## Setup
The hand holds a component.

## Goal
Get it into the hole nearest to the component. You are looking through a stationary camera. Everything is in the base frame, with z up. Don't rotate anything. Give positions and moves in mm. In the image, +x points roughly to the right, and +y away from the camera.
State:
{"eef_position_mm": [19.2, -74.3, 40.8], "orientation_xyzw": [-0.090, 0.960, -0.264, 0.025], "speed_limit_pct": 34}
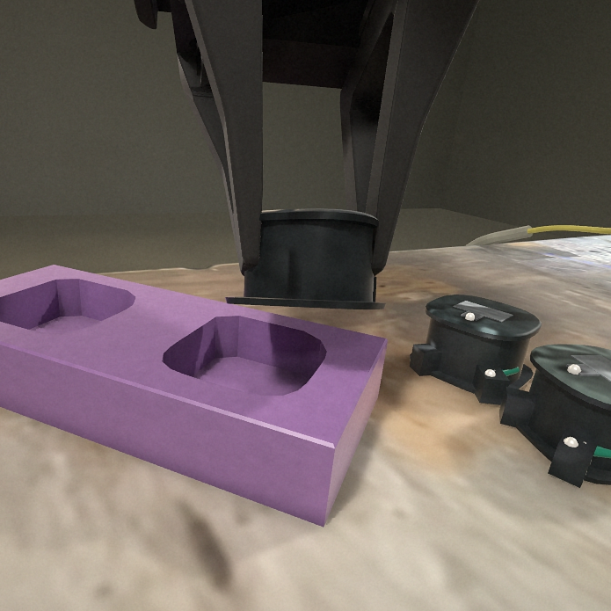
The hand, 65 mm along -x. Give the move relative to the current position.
[-65.0, 0.0, 0.0]

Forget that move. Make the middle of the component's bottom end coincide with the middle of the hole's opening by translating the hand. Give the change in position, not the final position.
[-14.0, -2.1, -12.9]
